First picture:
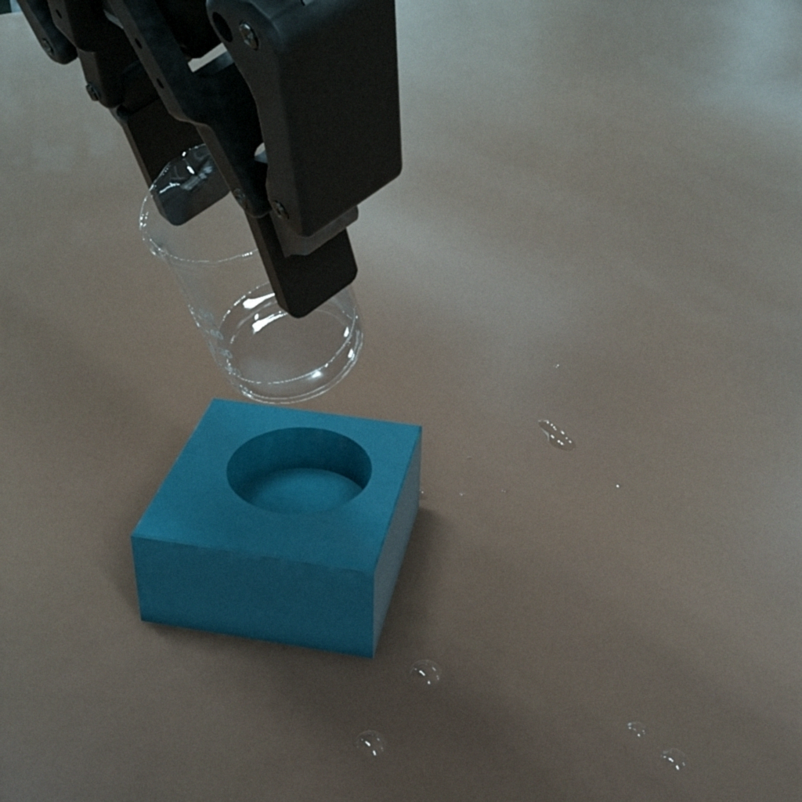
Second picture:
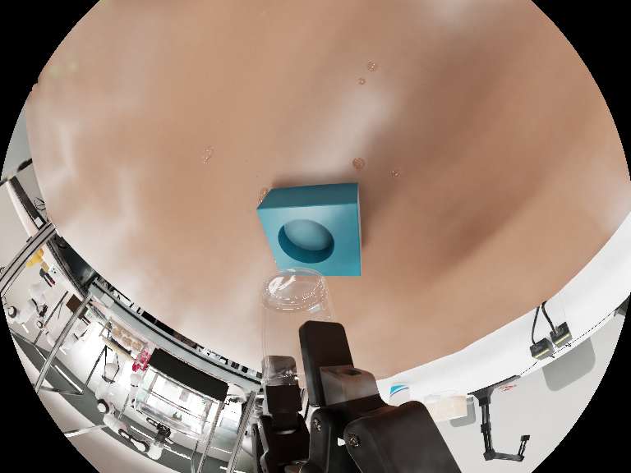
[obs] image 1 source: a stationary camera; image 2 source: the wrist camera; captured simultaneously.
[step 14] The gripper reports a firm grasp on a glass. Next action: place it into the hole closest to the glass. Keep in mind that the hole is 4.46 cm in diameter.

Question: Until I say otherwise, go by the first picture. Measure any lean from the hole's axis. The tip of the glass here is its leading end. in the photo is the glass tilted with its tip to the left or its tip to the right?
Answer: right
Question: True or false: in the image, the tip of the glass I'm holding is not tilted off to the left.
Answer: True
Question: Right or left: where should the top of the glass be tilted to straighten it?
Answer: right
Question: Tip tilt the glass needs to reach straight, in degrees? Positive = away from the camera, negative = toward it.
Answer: -16°
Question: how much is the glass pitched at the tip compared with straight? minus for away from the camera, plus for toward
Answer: -16°
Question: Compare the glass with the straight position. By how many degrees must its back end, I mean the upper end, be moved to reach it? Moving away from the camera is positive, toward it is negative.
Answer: +16°
